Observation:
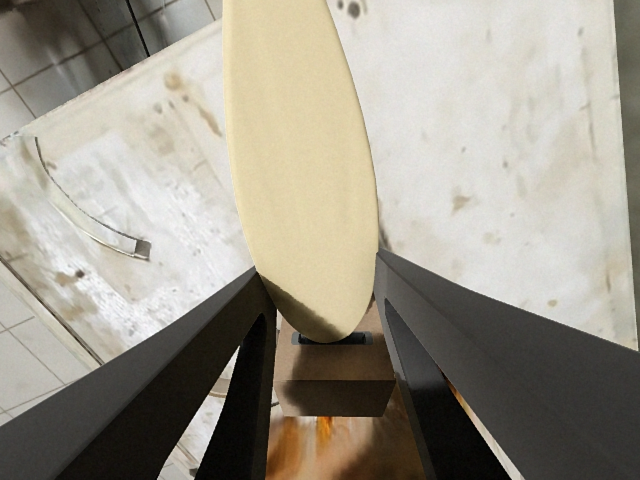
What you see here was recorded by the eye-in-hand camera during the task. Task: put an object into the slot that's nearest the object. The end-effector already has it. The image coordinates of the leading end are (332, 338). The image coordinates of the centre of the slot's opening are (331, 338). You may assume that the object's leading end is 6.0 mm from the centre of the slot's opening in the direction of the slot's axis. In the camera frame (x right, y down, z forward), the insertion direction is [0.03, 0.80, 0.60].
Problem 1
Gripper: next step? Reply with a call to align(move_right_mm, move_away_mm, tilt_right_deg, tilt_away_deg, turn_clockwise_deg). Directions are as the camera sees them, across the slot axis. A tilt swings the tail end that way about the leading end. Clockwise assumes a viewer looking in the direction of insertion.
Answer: align(-0.2, 3.5, 4, 7, 9)

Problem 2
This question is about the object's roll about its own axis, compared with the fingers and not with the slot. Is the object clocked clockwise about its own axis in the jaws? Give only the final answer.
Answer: no

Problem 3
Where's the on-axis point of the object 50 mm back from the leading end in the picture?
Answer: (318, 258)

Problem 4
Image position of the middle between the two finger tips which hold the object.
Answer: (321, 270)

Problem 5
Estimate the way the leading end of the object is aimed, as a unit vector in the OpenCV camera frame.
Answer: [0.11, 0.72, 0.68]

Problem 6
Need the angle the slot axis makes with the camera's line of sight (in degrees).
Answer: 30°

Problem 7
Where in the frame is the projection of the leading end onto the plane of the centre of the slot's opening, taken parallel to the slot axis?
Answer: (332, 345)
